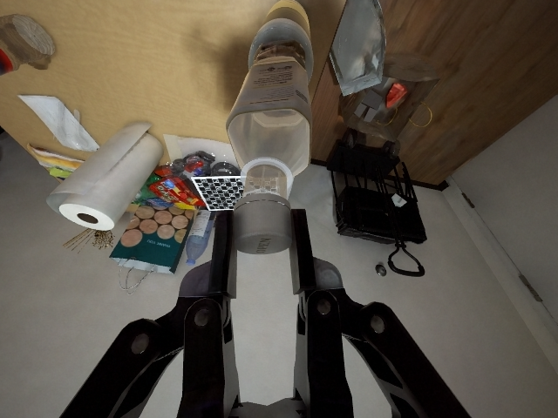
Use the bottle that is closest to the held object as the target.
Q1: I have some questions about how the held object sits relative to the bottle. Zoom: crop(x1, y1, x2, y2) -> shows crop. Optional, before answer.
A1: crop(220, 160, 320, 260)
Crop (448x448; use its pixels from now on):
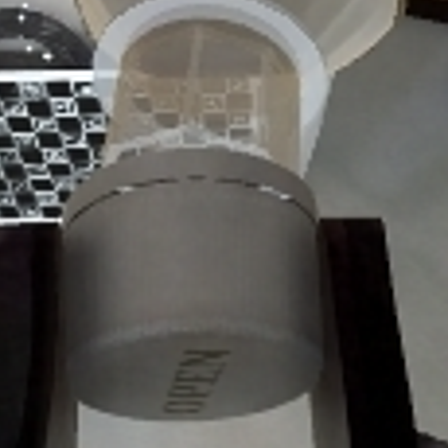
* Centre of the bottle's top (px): (195, 195)
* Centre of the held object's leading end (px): (191, 220)
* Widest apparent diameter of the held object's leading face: 253 px
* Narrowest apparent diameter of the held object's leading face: 129 px
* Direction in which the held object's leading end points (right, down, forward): [-0.06, -0.86, 0.51]
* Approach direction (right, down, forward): [0.05, -0.80, 0.60]
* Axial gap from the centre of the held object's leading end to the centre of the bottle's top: 4 mm
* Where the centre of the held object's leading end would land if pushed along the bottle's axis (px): (194, 197)
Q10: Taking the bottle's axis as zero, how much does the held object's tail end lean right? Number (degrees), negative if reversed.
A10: +7
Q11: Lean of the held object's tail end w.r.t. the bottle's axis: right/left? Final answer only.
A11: Right
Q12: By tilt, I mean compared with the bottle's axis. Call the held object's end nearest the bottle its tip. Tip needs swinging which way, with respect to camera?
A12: Away from the camera.
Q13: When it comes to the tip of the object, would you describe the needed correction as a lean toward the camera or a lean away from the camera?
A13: Away
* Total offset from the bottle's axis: 0 mm
